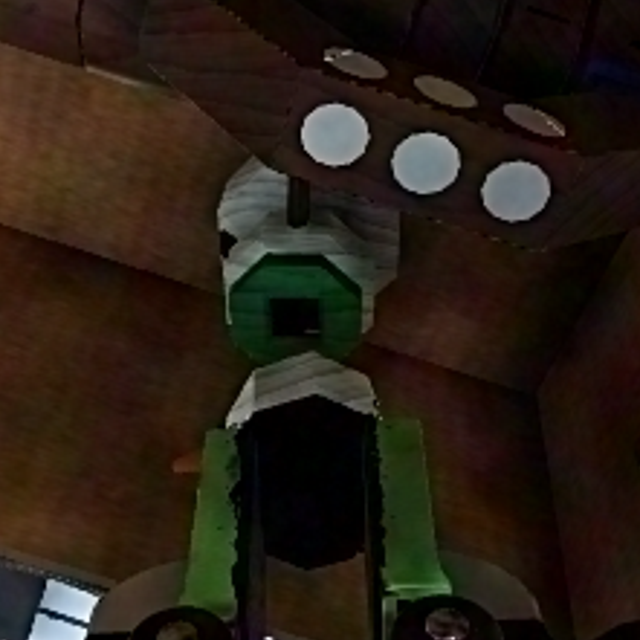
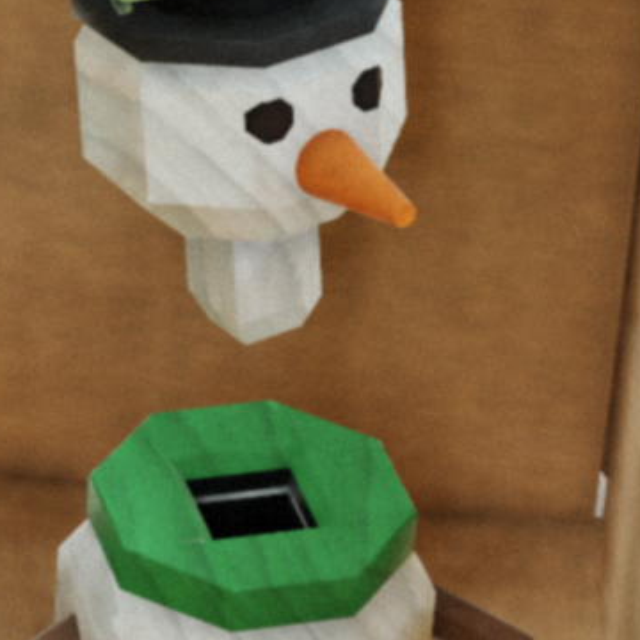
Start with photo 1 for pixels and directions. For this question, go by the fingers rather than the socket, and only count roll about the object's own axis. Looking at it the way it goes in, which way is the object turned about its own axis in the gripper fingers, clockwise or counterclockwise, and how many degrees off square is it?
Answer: 16° counterclockwise
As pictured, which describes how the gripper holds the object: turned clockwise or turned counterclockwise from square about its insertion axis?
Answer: It's held turned counterclockwise from square.
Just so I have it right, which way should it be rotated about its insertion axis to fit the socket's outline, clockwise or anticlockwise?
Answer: Clockwise
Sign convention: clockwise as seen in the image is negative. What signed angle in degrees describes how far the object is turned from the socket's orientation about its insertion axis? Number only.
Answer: 16
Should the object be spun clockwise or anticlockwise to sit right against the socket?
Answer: clockwise
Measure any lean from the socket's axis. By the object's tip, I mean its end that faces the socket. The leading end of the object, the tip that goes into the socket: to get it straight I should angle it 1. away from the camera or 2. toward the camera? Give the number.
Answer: 2
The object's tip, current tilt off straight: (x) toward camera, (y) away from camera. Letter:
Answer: y
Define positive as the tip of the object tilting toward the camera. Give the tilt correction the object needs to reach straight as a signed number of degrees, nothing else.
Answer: 6
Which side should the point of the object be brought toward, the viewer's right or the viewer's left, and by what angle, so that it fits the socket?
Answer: The viewer's right, 6°
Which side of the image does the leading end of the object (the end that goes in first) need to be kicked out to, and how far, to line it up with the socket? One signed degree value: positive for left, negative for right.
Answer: -6°
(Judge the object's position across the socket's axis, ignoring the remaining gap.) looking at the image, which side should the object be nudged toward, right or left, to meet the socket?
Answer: left
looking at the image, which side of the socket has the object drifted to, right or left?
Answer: right
